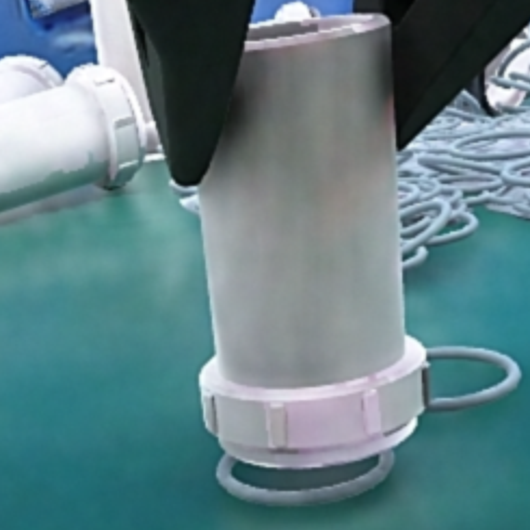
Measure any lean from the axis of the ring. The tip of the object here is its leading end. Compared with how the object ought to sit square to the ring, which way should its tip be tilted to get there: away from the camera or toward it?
Away from the camera
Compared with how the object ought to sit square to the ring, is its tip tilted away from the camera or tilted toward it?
Toward it
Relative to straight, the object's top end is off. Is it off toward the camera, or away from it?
away
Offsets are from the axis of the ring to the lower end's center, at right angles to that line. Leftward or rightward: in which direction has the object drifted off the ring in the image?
Rightward
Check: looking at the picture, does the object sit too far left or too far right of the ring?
Too far right
